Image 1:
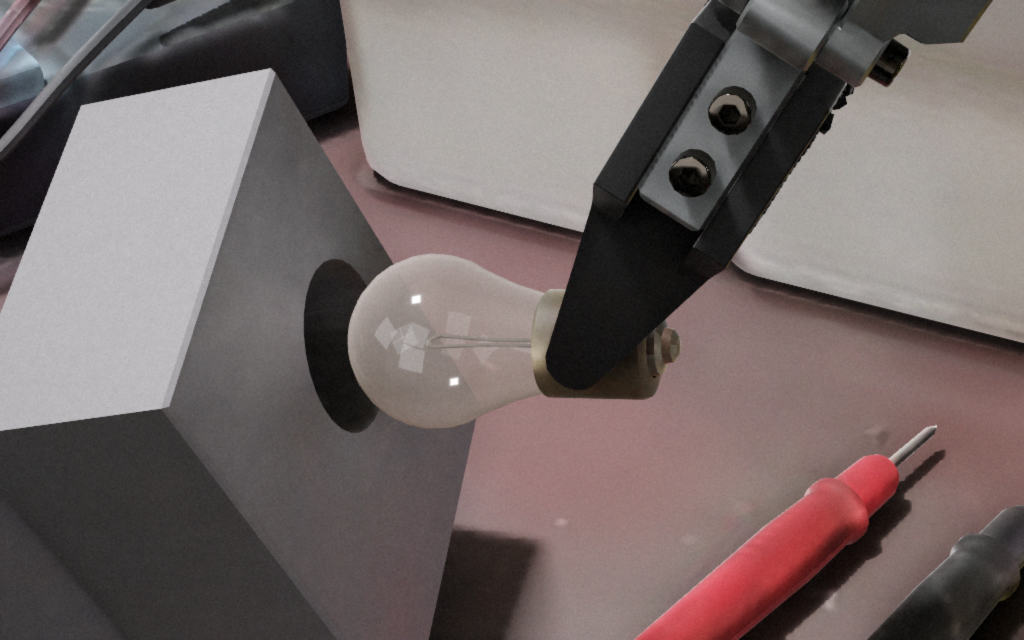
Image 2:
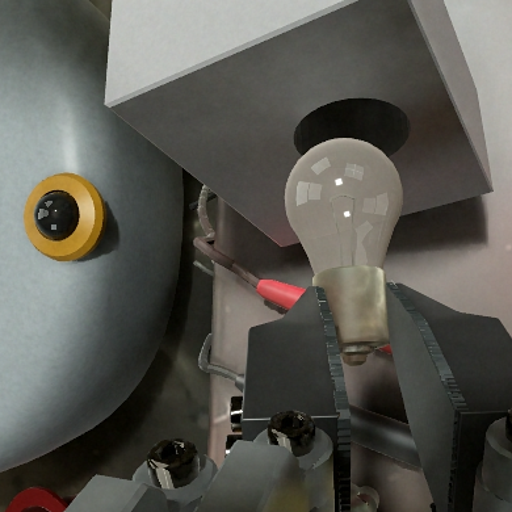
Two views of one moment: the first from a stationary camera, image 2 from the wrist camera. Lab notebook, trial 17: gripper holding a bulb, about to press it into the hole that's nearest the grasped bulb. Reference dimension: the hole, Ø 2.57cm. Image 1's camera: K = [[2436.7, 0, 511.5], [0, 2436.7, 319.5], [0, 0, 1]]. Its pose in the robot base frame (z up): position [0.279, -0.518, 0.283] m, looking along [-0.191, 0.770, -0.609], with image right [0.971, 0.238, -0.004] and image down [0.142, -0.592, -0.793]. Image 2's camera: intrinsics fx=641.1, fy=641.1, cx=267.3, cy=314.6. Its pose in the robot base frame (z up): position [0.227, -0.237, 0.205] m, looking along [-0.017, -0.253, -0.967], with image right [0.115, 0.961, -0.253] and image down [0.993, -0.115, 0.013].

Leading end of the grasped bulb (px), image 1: (353, 339)
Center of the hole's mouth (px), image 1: (345, 345)
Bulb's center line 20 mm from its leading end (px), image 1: (484, 342)
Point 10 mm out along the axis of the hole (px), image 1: (406, 336)
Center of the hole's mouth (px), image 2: (351, 136)
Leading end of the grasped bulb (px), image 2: (339, 143)
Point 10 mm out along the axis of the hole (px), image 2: (354, 175)
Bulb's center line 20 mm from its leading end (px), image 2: (345, 231)
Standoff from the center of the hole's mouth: 3 mm
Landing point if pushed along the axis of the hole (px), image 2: (338, 131)
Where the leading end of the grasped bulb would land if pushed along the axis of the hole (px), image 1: (334, 342)

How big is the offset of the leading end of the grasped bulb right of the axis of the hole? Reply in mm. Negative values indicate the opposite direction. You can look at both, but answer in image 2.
-3

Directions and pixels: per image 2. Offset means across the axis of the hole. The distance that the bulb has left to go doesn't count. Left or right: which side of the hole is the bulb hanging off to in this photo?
left

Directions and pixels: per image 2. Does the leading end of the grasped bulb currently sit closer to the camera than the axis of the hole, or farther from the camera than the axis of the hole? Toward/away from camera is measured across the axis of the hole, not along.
Closer

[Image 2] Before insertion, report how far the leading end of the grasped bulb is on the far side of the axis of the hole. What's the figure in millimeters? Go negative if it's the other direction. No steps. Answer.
-2

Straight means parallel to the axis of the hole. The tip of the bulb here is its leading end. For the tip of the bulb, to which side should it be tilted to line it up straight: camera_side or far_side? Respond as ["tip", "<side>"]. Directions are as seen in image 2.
["tip", "far_side"]

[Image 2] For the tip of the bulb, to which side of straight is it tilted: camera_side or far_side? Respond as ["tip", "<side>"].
["tip", "camera_side"]

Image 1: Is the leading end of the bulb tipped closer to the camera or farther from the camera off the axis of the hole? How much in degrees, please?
4.3° closer
